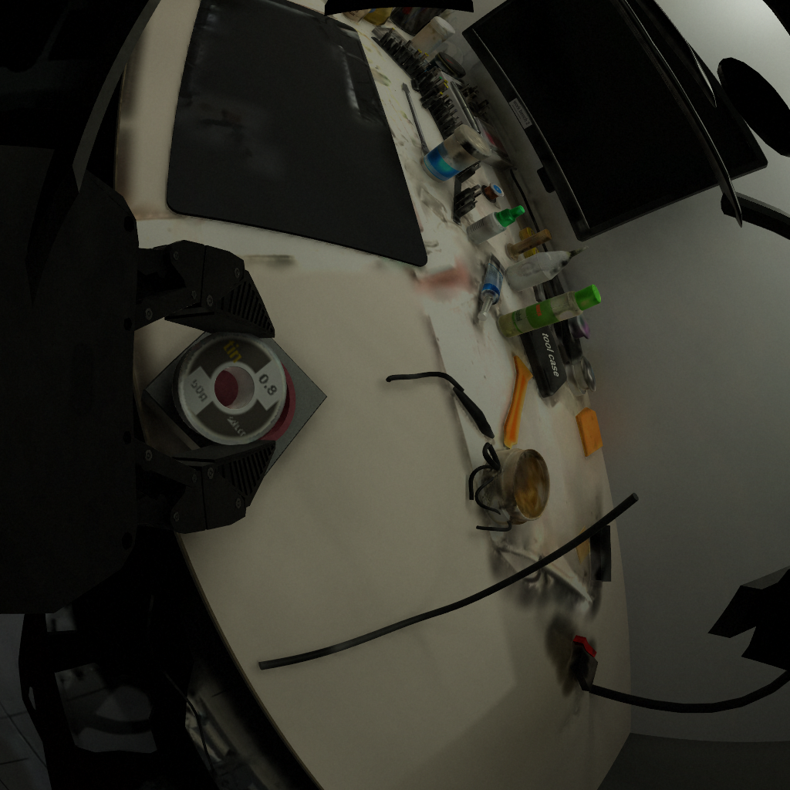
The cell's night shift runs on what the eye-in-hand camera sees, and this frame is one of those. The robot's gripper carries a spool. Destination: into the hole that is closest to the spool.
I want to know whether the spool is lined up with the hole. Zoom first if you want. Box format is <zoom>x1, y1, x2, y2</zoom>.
<zoom>90, 250, 360, 520</zoom>
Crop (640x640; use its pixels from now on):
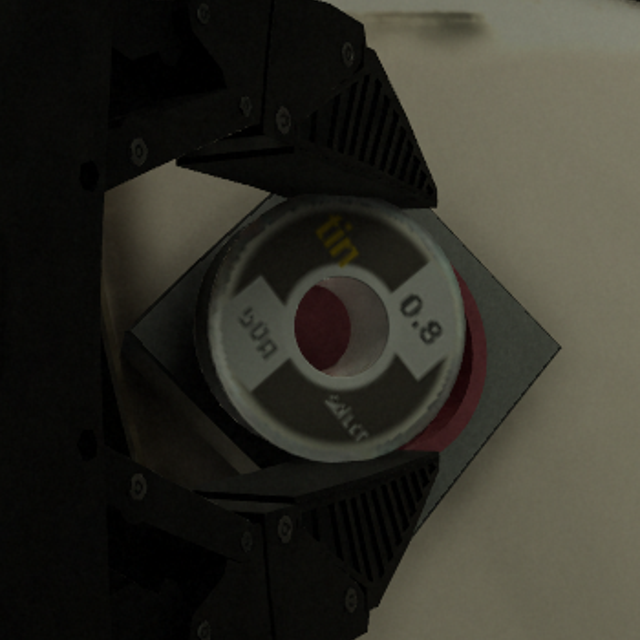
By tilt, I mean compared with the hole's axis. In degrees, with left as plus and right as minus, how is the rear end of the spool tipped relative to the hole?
-2°
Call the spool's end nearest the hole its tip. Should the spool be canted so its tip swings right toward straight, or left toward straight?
Right
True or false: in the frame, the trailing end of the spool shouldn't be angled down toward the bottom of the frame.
True
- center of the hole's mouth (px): (370, 341)
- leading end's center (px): (309, 328)
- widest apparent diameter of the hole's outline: 227 px
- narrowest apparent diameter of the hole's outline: 204 px
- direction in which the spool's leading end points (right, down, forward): [-0.63, -0.02, 0.78]
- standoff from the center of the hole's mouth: 10 mm
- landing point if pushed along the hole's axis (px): (299, 338)
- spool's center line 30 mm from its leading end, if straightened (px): (343, 294)
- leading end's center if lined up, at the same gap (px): (383, 332)
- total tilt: 14°
